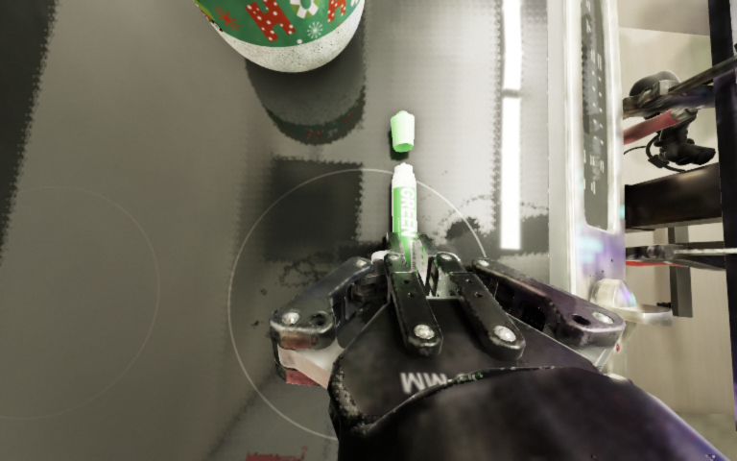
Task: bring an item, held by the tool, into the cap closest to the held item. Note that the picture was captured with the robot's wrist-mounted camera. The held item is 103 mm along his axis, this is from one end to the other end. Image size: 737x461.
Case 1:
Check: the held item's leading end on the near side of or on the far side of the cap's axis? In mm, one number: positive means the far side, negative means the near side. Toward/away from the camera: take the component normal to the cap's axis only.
-2.1
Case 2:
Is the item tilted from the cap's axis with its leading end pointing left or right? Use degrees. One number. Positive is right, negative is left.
+1
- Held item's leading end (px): (403, 163)
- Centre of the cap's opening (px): (403, 147)
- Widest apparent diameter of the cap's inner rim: 19 px
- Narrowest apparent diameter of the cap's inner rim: 8 px
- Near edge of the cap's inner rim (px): (403, 143)
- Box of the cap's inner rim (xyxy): [394, 143, 412, 151]
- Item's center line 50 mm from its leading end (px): (404, 227)
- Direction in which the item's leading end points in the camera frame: [0.00, -0.99, 0.11]
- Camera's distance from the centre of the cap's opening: 19.9 cm
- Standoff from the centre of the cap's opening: 13.4 mm
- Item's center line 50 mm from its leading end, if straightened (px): (405, 227)
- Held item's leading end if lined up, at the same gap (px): (403, 164)
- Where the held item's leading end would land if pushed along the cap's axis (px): (402, 146)
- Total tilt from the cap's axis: 1°
